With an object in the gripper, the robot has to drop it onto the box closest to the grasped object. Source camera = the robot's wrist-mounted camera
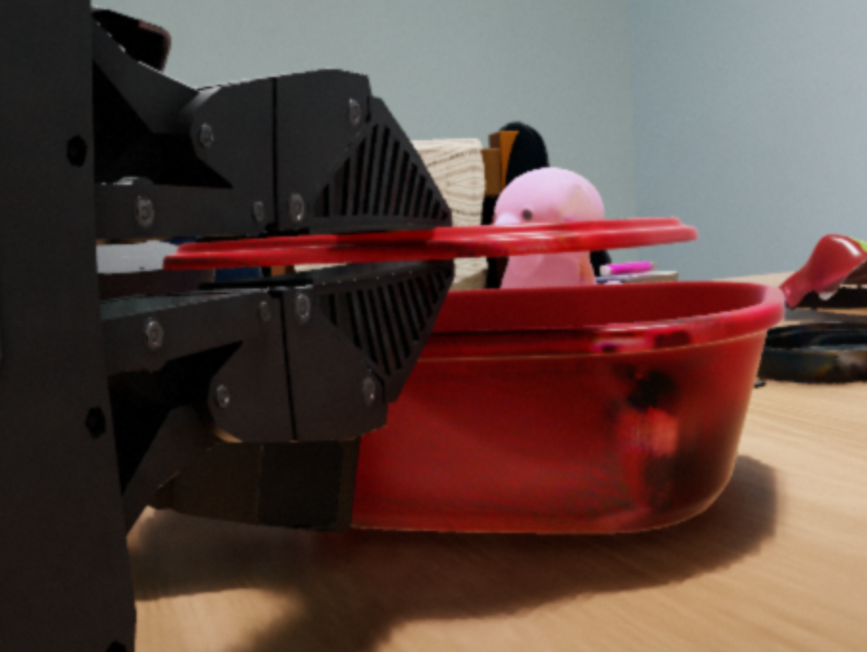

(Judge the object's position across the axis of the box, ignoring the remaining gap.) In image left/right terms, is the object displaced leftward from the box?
Yes
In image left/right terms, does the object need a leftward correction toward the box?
No
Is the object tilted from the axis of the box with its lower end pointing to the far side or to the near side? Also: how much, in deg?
0 deg
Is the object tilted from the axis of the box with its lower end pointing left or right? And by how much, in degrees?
1 deg left
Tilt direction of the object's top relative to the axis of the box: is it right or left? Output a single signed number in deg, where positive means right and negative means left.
1
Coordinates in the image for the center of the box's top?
(504, 304)
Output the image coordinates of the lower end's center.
(422, 252)
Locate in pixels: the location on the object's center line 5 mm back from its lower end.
(421, 235)
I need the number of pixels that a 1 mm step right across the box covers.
3.4
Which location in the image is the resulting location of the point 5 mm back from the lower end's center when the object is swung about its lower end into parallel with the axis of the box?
(421, 235)
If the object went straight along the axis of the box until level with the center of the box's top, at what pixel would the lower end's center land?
(426, 310)
